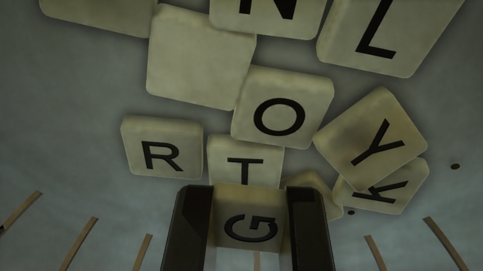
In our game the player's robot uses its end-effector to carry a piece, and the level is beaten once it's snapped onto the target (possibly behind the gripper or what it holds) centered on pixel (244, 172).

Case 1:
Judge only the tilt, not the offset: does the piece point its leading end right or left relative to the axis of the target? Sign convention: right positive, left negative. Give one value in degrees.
0

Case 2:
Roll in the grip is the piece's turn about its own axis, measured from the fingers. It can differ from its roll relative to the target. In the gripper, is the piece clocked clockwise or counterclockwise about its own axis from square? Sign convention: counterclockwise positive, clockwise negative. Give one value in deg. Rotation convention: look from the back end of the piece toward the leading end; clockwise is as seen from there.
-7

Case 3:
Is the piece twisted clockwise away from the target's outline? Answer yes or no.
Yes

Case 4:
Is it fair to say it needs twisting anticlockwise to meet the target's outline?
Yes

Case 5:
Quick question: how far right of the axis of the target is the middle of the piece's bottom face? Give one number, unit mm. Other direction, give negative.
1.9

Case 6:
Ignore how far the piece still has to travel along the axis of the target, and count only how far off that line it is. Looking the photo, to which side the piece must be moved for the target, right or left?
Left

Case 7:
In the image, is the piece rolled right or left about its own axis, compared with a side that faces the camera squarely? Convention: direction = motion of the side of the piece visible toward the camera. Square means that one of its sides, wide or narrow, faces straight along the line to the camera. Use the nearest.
Right

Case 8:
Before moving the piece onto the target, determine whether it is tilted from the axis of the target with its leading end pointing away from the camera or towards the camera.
Away

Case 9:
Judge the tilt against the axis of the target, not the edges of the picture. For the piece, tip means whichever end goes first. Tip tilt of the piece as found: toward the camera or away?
As found, the tip is tilted 5° away from the camera.

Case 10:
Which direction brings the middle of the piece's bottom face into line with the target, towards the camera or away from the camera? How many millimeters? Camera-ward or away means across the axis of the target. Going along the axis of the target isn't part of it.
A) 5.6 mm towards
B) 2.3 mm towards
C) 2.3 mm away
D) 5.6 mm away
C

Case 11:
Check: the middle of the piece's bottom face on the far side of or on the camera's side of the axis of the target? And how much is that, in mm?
Camera's side, 2.3 mm
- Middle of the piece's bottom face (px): [250, 211]
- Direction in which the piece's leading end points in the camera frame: [0.04, -0.67, 0.74]
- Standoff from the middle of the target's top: 12.6 mm
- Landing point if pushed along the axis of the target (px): [252, 167]
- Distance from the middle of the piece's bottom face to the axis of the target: 3.0 mm
